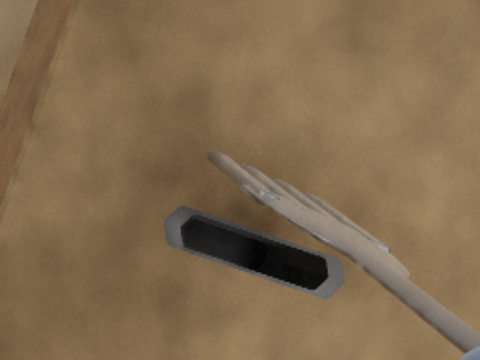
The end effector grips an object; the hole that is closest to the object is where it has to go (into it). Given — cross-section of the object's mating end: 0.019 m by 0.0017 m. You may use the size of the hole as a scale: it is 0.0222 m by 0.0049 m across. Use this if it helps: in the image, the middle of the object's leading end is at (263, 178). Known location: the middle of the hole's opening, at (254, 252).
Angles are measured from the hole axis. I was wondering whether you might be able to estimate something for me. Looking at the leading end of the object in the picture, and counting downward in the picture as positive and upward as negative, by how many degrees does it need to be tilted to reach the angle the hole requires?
+14.4°
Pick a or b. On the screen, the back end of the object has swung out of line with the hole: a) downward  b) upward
a
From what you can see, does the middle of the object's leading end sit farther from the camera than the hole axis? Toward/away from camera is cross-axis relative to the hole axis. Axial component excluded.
no
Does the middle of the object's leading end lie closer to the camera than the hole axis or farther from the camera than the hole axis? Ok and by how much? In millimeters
2.2 mm closer
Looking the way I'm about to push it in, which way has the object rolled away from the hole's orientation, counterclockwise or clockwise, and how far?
Clockwise, 5.4°.
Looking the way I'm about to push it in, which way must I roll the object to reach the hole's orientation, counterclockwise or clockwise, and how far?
Counterclockwise, 5.4°.
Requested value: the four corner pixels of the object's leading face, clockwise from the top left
(210, 147), (323, 199), (316, 209), (204, 158)
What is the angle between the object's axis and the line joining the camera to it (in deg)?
25.4
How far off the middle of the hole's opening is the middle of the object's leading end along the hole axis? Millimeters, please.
2.9 mm
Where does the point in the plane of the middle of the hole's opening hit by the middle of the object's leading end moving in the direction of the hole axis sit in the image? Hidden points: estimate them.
(255, 177)
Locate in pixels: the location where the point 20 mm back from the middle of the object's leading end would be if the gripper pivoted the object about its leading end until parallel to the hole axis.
(338, 185)
